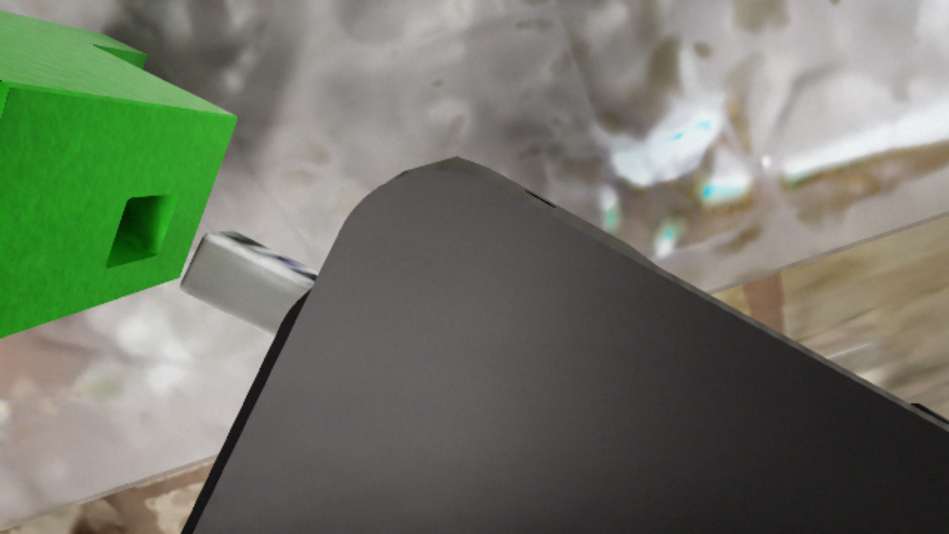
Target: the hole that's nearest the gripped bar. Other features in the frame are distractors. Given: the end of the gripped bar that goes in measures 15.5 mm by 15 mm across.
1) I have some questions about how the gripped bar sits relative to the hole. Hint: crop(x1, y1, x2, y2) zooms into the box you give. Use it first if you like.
crop(100, 90, 370, 360)
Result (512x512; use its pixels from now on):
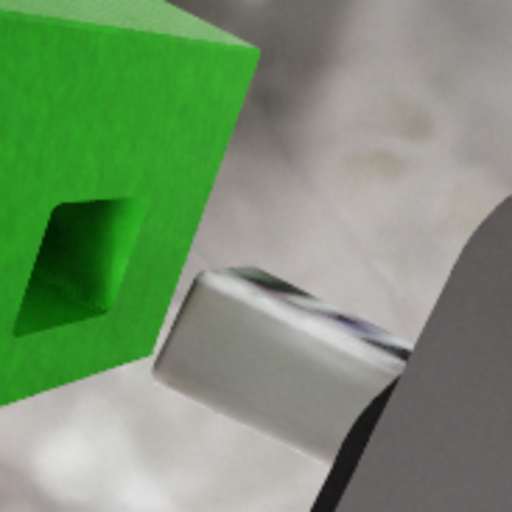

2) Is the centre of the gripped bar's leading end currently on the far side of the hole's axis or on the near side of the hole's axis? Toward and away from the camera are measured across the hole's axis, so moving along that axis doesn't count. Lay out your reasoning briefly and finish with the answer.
Leading end at (198, 317), hole at (84, 262)
Gap along the axis ≈ 13.7 mm
Pushed straight in, it lands at (97, 267)
Its miss has a component of 13.0 px to the far side
Scale that way ≈ 4.59 px/mm
Offset = 13.0 / 4.59 = 2.8 mm
Answer: Far side

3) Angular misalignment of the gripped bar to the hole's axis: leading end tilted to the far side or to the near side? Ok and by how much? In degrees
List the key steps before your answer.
Leading end at (198, 317)
10 mm back along its center line: (274, 354)
If it were straight, that would be at (271, 353)
The difference has a component of 3.4 px to the far side
At about 2.96 px/mm, that's 3.4 / 2.96 = 1.1 mm
Its rear end leans asin(1.1 / 10) = 6° that way, so its leading end points to the near side
Answer: Near side, 6°

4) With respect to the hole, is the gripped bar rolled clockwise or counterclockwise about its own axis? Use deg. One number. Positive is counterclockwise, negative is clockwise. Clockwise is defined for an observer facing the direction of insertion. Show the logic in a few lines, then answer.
Across its leading end, its midline runs from (172, 371) to (223, 262)
Matched to the hole, that would run from (176, 369) to (220, 263)
So it's rolled about 8° clockwise
Answer: -8

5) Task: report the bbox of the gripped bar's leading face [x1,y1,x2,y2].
[143, 259, 247, 381]

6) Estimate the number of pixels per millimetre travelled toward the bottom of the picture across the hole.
8.7

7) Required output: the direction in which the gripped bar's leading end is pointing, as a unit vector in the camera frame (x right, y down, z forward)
[-0.89, -0.45, -0.11]

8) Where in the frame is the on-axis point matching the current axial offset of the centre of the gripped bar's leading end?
(187, 314)
